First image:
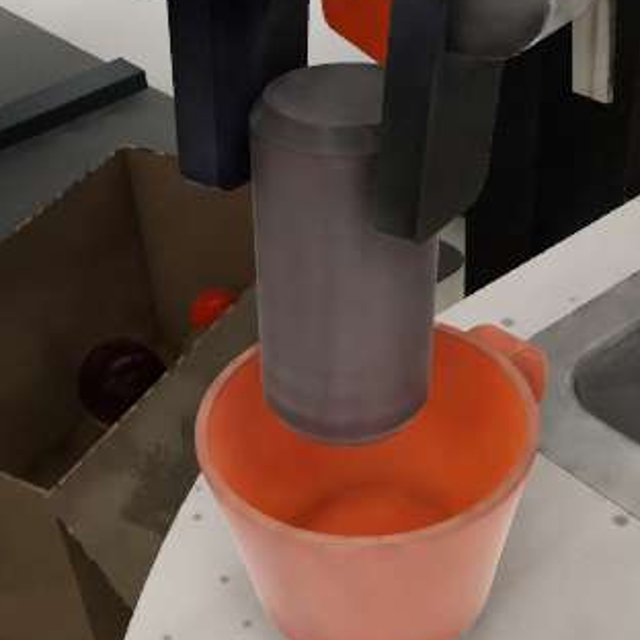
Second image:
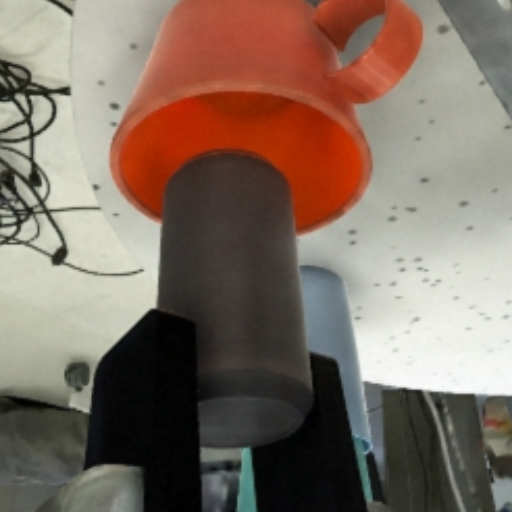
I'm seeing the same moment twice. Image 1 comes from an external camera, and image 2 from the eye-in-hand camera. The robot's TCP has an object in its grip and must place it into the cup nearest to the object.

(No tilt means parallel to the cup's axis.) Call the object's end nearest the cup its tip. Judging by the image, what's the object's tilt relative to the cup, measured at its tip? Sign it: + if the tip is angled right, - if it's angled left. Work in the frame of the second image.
-3.2°
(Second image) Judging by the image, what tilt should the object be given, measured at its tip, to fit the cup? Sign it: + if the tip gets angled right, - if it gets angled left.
3.2°
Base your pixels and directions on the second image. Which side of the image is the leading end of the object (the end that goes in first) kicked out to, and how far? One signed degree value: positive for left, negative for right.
3.2°
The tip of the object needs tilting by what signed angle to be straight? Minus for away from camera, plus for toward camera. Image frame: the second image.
+4.9°
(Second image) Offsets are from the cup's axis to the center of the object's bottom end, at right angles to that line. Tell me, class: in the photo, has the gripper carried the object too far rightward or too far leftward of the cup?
It has carried it too far leftward.
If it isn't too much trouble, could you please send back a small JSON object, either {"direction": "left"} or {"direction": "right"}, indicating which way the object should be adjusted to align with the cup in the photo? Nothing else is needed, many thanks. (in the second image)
{"direction": "right"}
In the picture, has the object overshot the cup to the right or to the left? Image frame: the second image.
It has overshot to the left.
